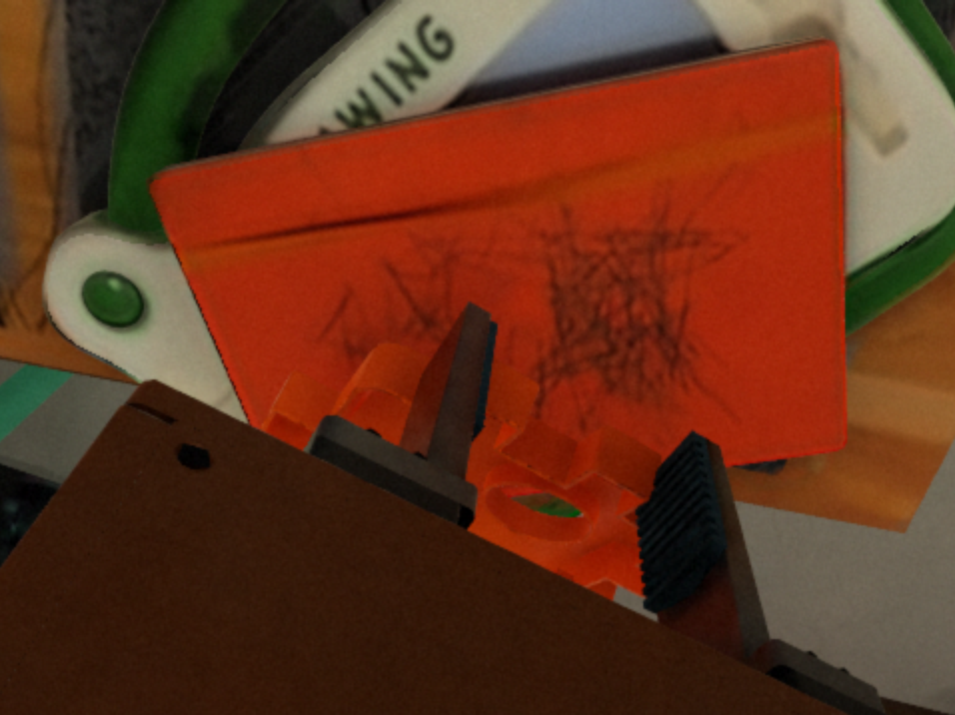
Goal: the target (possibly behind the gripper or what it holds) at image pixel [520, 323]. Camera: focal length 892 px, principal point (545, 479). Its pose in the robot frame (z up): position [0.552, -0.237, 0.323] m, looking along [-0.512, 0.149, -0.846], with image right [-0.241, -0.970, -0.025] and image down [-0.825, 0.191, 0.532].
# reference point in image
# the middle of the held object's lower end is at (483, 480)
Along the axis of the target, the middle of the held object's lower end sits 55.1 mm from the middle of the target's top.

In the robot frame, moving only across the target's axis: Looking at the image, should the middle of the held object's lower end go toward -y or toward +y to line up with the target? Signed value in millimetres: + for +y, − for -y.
-15.1
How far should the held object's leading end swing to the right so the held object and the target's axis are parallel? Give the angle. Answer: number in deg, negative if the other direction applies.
-11.0
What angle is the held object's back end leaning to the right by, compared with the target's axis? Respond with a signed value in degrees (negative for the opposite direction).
-11.0
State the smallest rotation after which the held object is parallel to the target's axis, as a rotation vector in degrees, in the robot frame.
[22, 23, 0]
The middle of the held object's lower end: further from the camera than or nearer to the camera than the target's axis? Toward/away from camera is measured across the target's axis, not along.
Further
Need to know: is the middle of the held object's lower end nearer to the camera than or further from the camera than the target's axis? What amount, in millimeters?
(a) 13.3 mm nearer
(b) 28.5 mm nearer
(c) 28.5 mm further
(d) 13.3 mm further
c
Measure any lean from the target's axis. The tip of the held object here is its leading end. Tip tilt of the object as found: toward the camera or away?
As found, the tip is tilted 30.1° toward the camera.
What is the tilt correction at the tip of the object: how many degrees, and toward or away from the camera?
30.1° away from the camera
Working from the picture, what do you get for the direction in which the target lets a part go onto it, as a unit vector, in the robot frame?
[0.00, 0.00, -1.00]
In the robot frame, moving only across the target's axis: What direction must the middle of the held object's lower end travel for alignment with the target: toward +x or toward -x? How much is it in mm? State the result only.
+x, 24.6 mm
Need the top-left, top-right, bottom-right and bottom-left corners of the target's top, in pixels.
(139, 176), (841, 35), (847, 449), (288, 531)
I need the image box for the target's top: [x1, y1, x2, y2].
[139, 35, 847, 531]
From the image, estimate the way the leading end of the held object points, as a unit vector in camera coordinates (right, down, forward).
[0.28, -0.84, 0.47]
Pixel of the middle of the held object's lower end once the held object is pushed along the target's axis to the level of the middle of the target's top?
(496, 396)
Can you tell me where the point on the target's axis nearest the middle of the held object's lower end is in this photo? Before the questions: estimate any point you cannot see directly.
(510, 398)
